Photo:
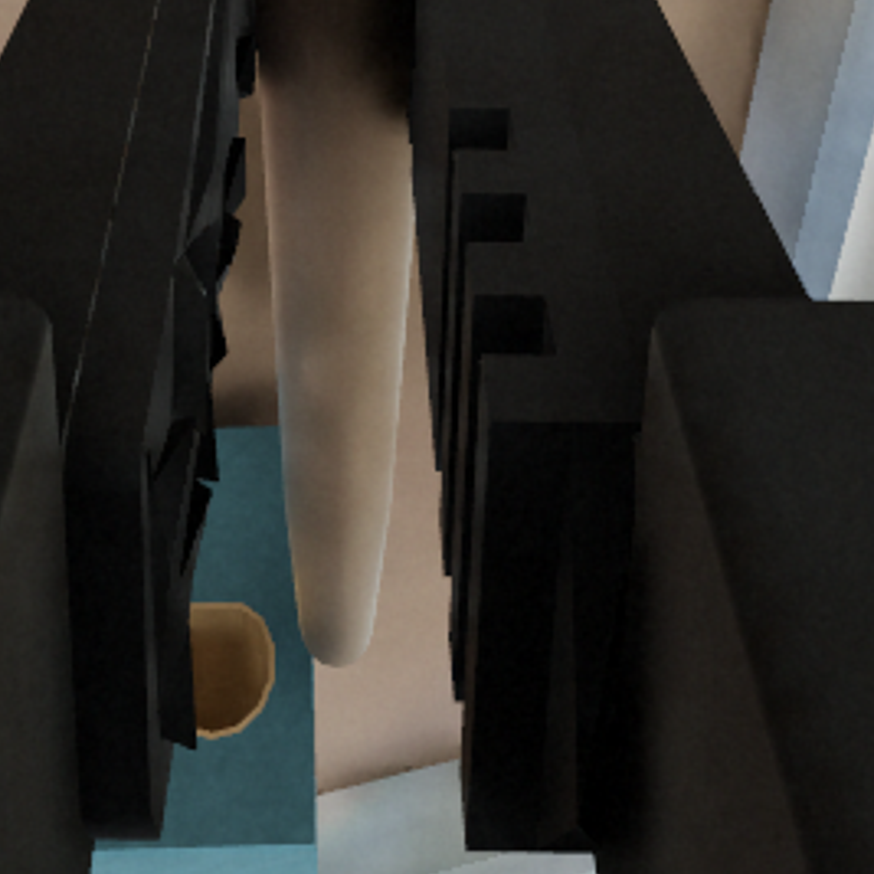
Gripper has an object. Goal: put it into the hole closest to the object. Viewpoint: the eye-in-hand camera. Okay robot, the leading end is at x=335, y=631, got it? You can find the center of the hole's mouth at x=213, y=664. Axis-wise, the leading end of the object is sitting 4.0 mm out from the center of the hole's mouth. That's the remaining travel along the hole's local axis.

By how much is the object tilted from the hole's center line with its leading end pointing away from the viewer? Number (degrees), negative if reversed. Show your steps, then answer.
Leading end at x=335, y=631
50 mm back along its center line: x=339, y=238
If it were straight, that would be at x=341, y=175
The difference has a component of 60.3 px toward the viewer
At about 13.93 px/mm, that's 60.3 / 13.93 = 4.3 mm
Its rear end leans asin(4.3 / 50) = 5° that way, so its leading end points away from the viewer
Final answer: 5
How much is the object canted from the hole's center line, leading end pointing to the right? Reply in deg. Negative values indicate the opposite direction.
1
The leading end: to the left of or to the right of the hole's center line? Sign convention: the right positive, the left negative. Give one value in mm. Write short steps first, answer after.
Leading end at x=335, y=631, hole at x=213, y=664
Gap along the axis ≈ 4.0 mm
Pushed straight in, it lands at x=335, y=659
Its miss has a component of 122.2 px to the right
Scale that way ≈ 12.64 px/mm
Offset = 122.2 / 12.64 = 9.7 mm
Final answer: 9.7
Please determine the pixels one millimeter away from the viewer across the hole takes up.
14.4
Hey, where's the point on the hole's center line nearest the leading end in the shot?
x=211, y=636
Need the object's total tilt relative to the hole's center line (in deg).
5 degrees
